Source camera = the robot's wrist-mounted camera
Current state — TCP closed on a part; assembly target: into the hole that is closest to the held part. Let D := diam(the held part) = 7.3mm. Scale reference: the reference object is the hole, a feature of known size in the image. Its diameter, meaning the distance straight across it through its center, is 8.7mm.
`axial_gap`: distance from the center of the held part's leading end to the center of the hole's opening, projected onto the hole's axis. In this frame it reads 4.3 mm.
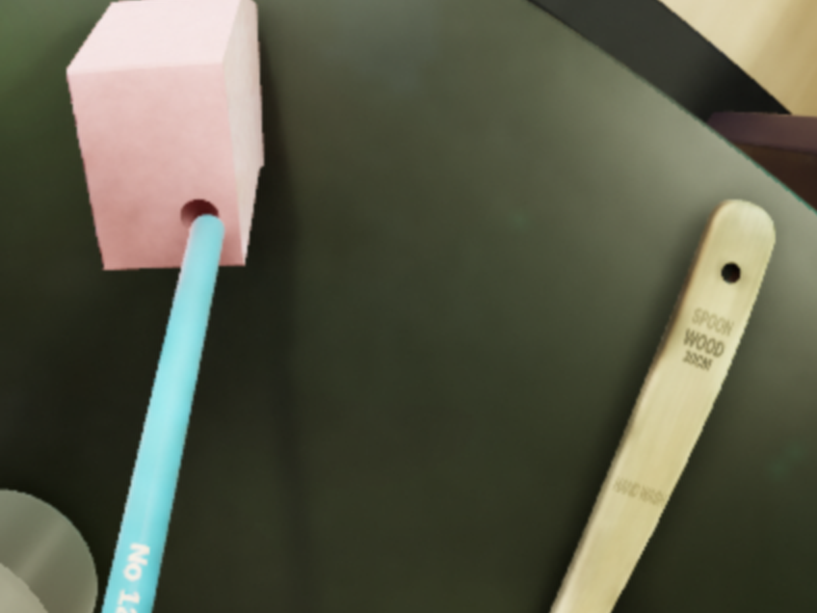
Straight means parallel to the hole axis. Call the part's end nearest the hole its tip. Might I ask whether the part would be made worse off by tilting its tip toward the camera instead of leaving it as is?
Yes
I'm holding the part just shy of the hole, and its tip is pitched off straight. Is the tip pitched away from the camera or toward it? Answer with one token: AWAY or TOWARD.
TOWARD
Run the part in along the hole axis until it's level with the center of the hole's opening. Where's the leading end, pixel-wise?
(210, 216)
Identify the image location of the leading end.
(208, 226)
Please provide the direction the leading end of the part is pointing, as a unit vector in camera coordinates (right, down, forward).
[0.15, -0.73, 0.67]
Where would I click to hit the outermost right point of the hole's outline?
(219, 220)
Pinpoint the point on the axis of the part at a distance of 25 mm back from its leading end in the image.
(193, 299)
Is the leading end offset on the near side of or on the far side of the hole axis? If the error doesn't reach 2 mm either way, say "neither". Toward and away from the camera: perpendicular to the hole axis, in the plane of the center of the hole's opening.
neither
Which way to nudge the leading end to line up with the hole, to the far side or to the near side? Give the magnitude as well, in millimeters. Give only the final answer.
far side, 1 mm
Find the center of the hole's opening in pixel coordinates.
(199, 216)
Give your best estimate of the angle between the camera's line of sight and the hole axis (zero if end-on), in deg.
29 degrees
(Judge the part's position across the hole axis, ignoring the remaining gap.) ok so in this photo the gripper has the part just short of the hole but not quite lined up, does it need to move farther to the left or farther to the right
farther to the left
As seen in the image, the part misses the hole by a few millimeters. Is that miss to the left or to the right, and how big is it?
To the right, 2 mm
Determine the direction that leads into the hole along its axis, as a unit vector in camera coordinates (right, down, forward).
[0.13, -0.65, 0.75]
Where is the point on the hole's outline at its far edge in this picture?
(196, 233)
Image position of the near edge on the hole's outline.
(203, 199)
